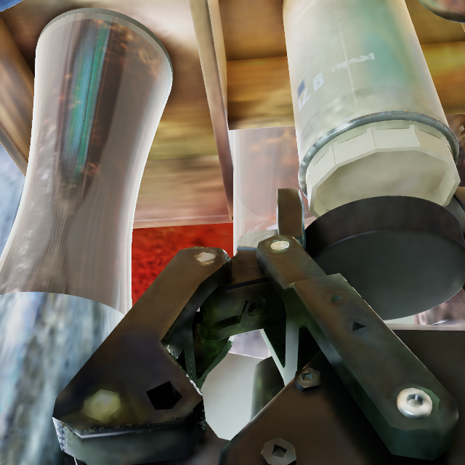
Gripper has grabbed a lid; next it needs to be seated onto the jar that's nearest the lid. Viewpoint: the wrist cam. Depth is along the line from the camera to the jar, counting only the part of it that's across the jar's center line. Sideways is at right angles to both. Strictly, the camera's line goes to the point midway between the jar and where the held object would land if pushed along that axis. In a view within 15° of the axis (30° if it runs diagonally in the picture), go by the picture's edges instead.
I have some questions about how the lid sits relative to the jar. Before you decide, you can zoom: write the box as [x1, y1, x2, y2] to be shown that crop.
[205, 40, 465, 300]
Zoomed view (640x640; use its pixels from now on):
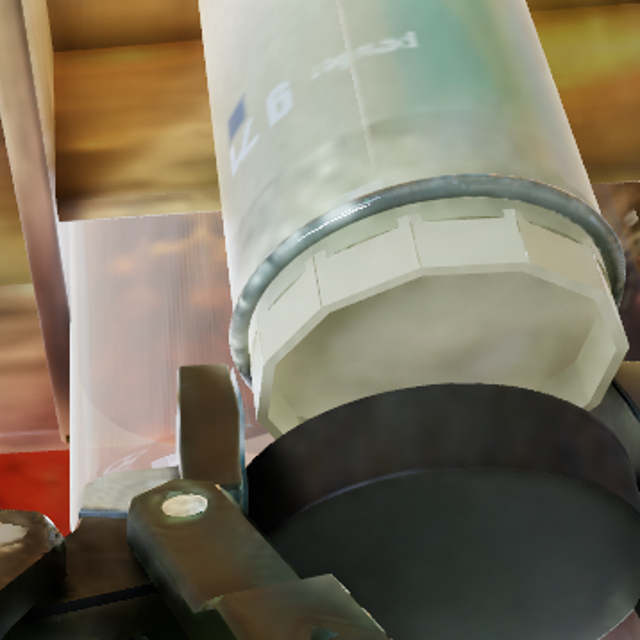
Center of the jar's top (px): (435, 384)
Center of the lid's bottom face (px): (420, 516)
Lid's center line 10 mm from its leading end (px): (432, 582)
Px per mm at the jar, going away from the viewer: 4.7
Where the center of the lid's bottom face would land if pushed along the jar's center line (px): (406, 444)
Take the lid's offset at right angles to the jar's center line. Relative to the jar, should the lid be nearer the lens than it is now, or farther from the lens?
Nearer
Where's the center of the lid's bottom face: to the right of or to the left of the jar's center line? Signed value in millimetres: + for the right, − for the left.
-5.0
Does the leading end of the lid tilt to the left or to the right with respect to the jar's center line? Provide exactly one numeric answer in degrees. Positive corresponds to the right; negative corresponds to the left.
0
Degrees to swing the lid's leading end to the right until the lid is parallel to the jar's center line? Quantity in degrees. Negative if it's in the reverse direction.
0
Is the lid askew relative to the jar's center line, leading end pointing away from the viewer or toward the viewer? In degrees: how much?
6 degrees away
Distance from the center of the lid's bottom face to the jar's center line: 12.9 mm
